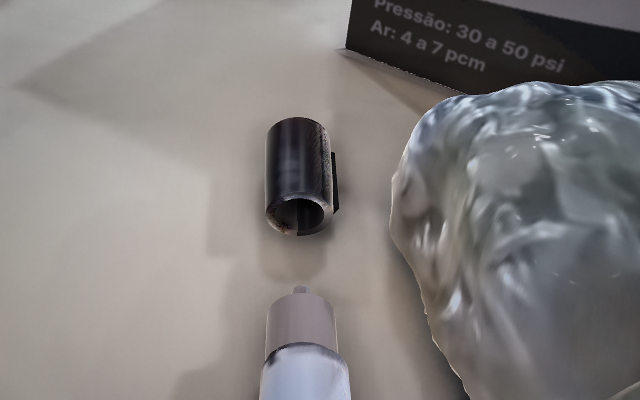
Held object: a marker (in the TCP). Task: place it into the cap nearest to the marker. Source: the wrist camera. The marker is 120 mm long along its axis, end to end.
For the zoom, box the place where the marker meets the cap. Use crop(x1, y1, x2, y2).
crop(90, 50, 440, 400)
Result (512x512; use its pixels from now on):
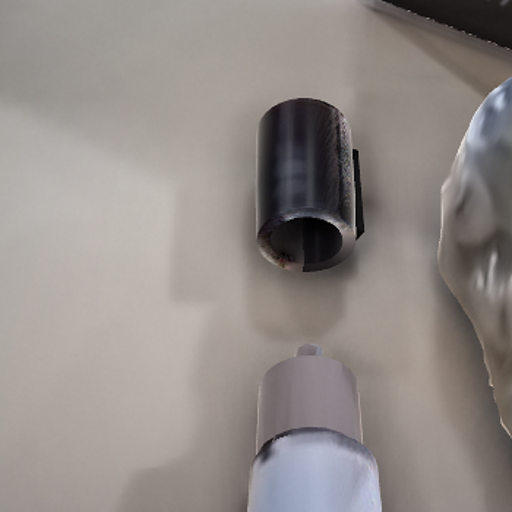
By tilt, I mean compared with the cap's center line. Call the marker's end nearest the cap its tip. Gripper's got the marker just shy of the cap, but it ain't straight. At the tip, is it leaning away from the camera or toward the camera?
Away
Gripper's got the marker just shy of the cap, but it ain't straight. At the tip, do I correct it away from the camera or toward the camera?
Toward
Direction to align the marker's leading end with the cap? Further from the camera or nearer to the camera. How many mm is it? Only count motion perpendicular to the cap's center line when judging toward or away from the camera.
2.7 mm further
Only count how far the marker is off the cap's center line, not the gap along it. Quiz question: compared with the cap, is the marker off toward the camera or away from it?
Toward it
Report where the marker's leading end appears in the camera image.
[309, 347]
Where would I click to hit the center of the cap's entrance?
[306, 241]
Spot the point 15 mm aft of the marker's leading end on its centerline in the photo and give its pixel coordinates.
[310, 417]
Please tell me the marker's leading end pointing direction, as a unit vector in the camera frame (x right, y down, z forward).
[-0.04, -0.59, 0.80]
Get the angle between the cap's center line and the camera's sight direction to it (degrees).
48
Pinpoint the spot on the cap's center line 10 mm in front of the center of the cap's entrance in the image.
[306, 282]
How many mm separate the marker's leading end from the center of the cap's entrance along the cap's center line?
26.2 mm
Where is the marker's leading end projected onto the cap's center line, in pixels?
[307, 356]
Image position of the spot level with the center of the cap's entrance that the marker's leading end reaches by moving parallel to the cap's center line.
[307, 232]
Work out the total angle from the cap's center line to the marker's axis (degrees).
10
